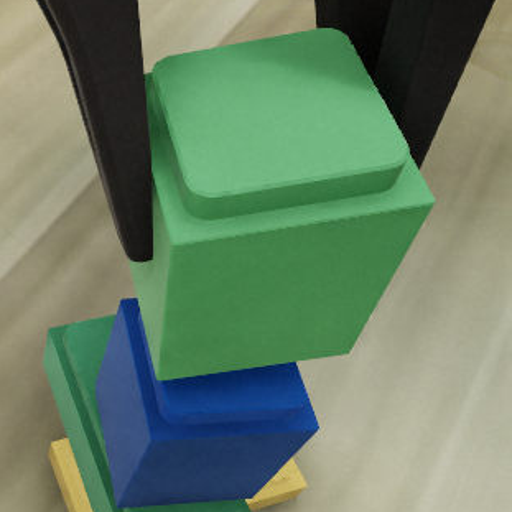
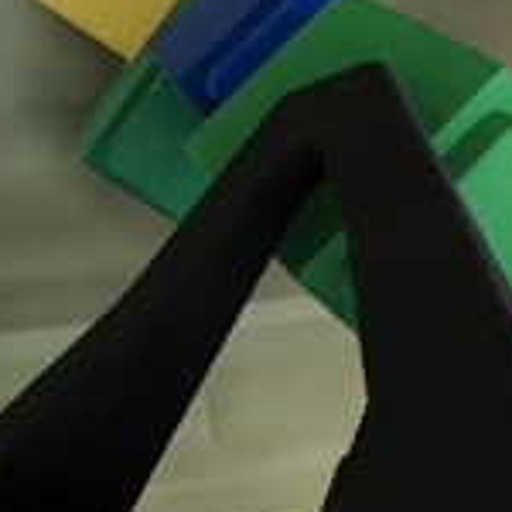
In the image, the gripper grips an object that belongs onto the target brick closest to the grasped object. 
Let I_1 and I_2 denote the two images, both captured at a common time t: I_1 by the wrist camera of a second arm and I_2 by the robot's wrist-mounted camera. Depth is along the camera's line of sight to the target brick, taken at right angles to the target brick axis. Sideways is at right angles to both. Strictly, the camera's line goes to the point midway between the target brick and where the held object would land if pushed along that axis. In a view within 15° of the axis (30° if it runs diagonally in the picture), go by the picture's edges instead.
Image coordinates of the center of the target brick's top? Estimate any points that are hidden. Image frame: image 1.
(222, 347)

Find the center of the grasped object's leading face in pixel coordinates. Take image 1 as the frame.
(227, 292)

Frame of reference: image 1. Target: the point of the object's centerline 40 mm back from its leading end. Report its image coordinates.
(267, 123)

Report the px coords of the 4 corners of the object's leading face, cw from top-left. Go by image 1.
(122, 238), (291, 210), (349, 356), (156, 383)

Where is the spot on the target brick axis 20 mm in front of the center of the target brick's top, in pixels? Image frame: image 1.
(257, 285)

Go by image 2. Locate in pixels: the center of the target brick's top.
(318, 89)

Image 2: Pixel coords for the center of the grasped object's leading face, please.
(325, 132)

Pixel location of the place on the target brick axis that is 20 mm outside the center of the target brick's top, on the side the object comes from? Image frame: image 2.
(364, 118)

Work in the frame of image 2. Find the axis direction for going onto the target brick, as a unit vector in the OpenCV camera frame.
[-0.40, -0.30, 0.87]

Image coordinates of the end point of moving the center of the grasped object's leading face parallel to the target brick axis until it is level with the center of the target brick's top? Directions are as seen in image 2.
(302, 114)

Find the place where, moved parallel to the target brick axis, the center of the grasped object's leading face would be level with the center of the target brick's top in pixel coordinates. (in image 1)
(209, 327)

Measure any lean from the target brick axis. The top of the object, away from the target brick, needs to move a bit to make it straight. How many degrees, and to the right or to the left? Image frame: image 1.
7° to the right

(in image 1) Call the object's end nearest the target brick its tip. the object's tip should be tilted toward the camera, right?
yes

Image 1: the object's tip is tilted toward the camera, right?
no

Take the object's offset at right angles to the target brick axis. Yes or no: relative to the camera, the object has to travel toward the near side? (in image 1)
Yes

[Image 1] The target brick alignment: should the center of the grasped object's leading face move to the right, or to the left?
Right

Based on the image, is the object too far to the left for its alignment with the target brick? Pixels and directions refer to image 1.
Yes

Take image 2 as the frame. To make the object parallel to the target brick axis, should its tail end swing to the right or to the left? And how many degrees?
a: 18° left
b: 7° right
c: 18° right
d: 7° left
d

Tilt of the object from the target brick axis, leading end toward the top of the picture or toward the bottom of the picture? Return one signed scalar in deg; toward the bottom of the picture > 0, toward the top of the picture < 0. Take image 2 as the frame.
-7

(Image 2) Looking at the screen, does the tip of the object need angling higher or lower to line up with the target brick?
Lower
